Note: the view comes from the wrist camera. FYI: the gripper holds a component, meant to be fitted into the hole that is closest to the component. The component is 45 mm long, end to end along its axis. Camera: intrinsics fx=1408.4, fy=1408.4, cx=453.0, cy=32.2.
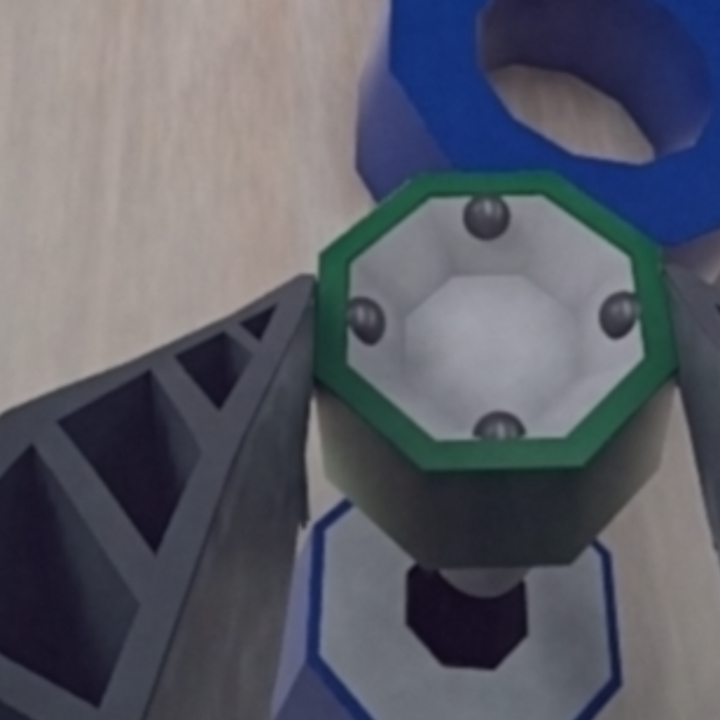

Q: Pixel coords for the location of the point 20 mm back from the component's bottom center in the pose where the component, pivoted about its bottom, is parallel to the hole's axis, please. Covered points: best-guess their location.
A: (539, 471)
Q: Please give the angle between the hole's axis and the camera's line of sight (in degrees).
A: 26
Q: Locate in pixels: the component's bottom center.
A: (483, 553)
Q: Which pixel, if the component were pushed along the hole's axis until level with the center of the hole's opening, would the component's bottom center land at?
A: (454, 596)
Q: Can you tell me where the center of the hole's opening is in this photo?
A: (466, 603)
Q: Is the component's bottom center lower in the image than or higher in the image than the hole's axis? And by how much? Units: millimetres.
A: 1 mm higher
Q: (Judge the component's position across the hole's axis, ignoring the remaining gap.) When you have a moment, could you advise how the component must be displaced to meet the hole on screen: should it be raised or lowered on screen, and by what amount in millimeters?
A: Lowered, 1 mm
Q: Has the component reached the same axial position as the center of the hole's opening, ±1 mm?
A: No
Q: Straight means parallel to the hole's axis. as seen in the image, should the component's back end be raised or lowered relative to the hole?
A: it should be lowered.
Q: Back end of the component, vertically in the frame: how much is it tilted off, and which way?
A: 3°, up
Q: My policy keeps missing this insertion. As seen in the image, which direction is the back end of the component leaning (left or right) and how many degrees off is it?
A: Left, 15 degrees
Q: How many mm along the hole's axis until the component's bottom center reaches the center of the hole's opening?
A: 12 mm
